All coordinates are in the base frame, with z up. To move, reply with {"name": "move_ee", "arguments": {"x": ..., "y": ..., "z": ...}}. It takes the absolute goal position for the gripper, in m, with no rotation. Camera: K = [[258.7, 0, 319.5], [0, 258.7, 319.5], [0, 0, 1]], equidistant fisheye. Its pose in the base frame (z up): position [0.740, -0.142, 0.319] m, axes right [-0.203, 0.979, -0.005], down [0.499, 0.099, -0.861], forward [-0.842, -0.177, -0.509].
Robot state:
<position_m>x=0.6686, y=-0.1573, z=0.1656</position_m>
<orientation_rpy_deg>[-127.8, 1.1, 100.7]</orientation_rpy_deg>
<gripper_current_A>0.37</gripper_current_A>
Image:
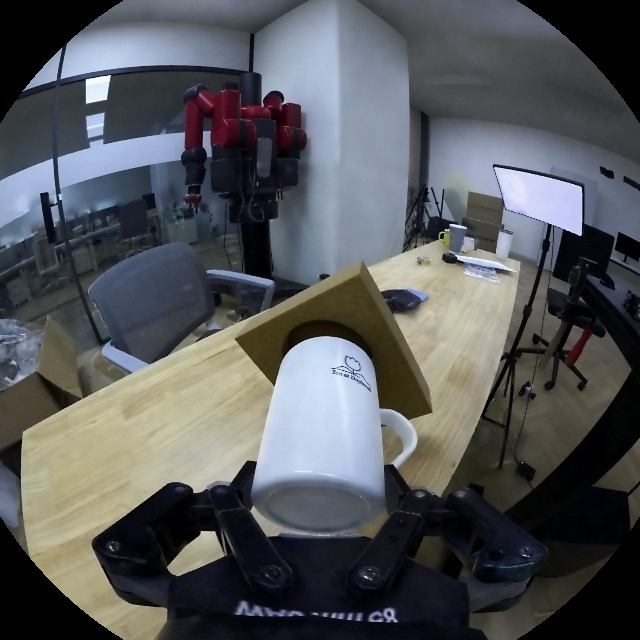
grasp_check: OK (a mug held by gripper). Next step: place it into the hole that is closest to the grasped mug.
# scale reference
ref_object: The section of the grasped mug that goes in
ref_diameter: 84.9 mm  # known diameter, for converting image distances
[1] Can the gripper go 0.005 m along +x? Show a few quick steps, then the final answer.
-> Now at x=0.6686, y=-0.1573, z=0.1656
Move by x=0.0050, y=0.0000, z=0.0000
x: 0.6686 + 0.0050 = 0.6736
y: -0.1573 + 0.0000 = -0.1573
z: 0.1656 + 0.0000 = 0.1656
So: {"name": "move_ee", "arguments": {"x": 0.6736, "y": -0.1573, "z": 0.1656}}
